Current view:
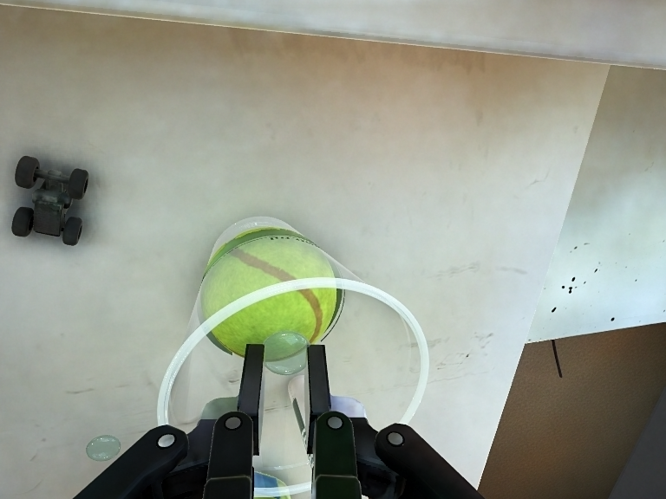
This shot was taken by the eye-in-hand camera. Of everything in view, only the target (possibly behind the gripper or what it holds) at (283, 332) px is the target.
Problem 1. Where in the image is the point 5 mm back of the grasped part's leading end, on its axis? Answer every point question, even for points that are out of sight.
(286, 356)

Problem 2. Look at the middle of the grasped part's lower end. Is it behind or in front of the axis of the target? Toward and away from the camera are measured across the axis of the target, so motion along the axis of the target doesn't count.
behind

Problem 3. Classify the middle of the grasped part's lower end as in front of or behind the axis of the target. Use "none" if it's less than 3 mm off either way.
none

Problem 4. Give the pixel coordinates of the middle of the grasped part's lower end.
(286, 348)

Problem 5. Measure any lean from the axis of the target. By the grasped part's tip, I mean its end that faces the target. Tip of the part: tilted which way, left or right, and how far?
12° to the right

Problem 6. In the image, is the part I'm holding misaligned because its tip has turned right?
Yes

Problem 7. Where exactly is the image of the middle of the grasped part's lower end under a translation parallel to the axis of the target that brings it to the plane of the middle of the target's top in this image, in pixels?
(282, 336)

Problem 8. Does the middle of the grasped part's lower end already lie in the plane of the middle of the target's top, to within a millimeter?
no

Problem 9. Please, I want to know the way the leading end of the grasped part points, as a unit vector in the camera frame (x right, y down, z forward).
[-0.08, -0.42, 0.90]

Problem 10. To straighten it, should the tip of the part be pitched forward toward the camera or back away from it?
The tip should be pitched forward toward the camera.

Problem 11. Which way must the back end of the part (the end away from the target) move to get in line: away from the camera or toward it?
Away from the camera

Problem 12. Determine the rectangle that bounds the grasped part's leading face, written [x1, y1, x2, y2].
[261, 328, 310, 367]

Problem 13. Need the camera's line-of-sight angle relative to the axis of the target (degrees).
38°

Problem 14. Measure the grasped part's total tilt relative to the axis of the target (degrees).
12°
